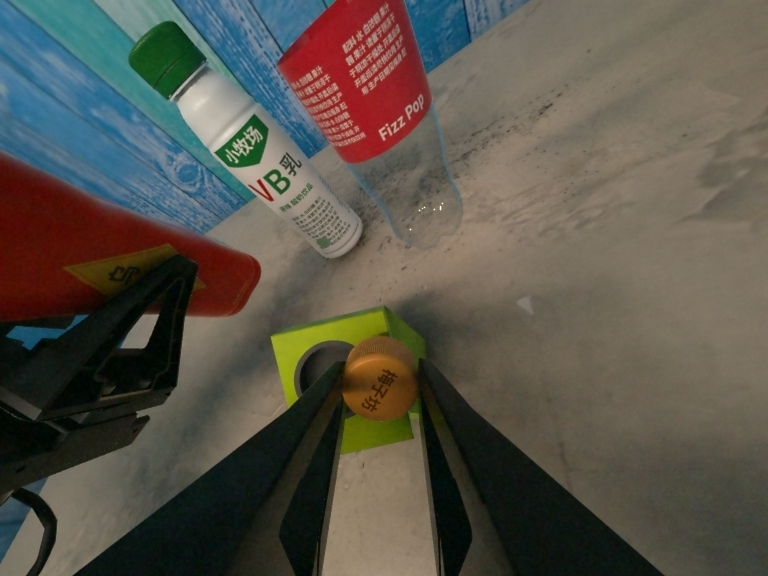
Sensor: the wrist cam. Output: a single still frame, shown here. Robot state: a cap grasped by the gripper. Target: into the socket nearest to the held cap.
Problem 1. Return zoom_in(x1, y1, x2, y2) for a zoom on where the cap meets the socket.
zoom_in(270, 210, 510, 450)
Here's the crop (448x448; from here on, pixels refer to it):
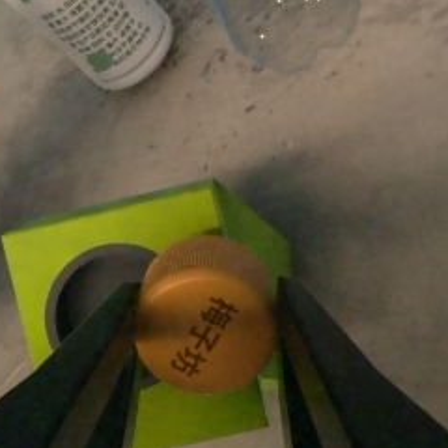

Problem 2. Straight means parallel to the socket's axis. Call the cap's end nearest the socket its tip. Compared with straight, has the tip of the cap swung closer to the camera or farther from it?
closer

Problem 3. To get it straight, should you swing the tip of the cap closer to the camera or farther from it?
farther

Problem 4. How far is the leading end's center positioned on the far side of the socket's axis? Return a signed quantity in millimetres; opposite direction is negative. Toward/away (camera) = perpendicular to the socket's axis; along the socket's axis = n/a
-16

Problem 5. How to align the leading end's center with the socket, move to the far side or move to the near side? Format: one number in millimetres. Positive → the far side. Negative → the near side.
16
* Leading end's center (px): (207, 293)
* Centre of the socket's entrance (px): (120, 318)
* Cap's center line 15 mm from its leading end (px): (205, 337)
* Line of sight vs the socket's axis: 26°
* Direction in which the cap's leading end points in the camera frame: [0.02, -0.25, 0.97]
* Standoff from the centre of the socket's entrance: 8 mm
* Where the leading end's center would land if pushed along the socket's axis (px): (208, 282)
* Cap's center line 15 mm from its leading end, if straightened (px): (205, 321)
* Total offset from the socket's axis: 24 mm
